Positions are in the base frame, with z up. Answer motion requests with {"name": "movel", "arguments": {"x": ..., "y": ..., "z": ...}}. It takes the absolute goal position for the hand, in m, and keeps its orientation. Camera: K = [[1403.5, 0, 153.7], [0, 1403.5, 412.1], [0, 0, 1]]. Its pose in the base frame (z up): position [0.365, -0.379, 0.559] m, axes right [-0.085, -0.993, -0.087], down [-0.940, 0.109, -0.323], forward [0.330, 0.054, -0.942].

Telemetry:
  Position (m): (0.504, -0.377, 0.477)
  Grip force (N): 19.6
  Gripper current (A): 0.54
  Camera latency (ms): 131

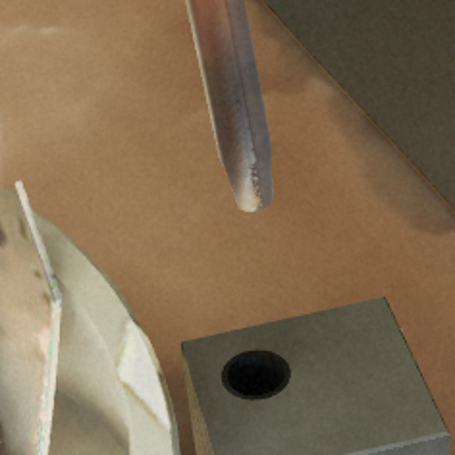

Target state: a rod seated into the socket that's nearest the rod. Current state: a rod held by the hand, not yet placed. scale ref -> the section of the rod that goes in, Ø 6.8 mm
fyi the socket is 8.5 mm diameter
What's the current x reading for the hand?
0.504

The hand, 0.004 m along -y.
{"name": "movel", "arguments": {"x": 0.504, "y": -0.381, "z": 0.477}}

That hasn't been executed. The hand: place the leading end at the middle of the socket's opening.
{"name": "movel", "arguments": {"x": 0.490, "y": -0.375, "z": 0.448}}
